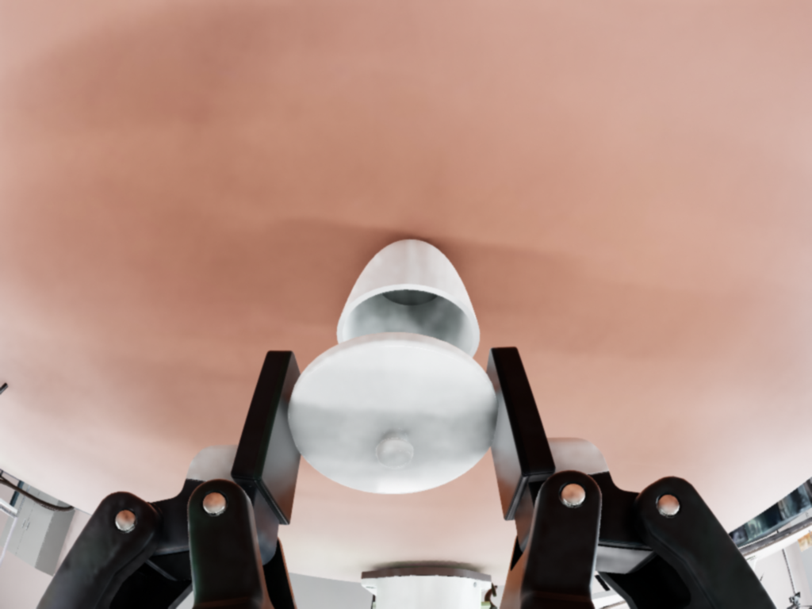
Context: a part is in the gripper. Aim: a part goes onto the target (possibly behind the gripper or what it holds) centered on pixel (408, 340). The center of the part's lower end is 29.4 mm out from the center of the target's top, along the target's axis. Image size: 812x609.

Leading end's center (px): (393, 419)
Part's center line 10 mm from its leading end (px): (394, 449)
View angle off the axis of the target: 46°
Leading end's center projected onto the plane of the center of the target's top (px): (398, 335)
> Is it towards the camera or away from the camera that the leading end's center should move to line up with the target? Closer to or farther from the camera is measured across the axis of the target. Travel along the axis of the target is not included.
Away
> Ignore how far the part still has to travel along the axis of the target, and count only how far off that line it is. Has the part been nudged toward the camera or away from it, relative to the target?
Toward it
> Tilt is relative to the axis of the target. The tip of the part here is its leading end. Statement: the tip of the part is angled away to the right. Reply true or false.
false
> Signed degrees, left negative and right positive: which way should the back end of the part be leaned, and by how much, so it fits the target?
-4°
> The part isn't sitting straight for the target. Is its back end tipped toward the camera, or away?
Toward
